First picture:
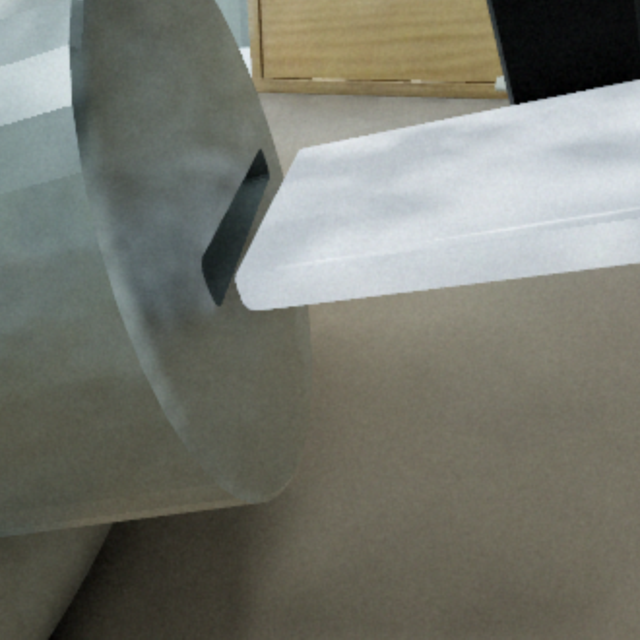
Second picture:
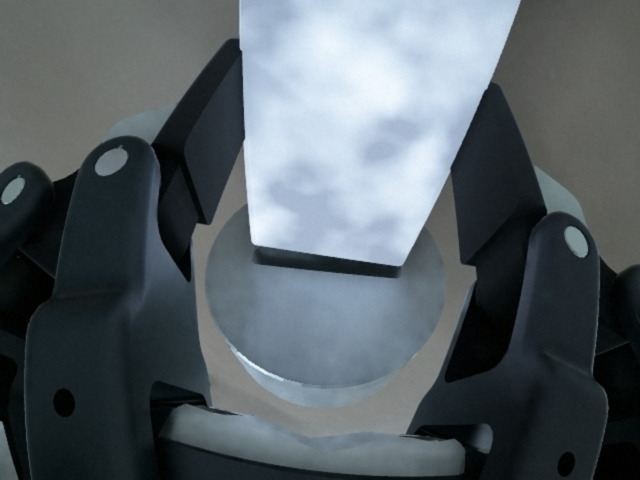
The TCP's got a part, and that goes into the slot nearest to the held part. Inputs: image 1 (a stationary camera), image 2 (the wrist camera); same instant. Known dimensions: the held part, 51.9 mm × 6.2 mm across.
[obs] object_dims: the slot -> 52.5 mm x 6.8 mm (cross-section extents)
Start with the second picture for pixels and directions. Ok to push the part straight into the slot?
Not yet. Tilt the part's rear end 5° left, pivoting on its leading end. Move the part 1.9 mm toward the camera. Then push it straight in.
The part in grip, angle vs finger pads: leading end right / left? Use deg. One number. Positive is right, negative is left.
0
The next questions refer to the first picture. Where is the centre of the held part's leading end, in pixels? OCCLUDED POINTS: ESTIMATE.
(276, 209)
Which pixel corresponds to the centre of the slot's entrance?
(245, 205)
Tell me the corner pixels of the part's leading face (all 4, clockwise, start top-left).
(295, 148), (302, 174), (242, 318), (227, 275)
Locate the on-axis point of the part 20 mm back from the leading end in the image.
(397, 188)
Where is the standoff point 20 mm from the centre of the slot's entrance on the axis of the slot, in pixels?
(363, 177)
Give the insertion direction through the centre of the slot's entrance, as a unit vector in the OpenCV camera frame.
[-0.96, 0.22, 0.17]
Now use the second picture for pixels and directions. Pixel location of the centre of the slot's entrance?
(326, 263)
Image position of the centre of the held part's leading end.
(328, 251)
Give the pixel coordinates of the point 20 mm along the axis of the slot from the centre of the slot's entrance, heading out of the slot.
(328, 226)
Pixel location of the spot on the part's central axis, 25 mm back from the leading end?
(338, 198)
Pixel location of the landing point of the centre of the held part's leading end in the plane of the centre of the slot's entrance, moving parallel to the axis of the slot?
(327, 258)
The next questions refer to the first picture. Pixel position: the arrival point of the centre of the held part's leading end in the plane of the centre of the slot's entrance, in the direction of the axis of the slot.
(249, 216)
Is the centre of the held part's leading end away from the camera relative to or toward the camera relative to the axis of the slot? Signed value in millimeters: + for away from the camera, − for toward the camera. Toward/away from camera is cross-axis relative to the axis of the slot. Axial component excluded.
0.5
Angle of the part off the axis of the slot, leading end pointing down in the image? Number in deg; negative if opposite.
-3
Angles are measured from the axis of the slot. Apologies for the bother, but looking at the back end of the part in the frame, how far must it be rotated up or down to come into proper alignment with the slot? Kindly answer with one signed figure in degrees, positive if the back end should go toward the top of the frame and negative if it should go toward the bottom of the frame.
+3°
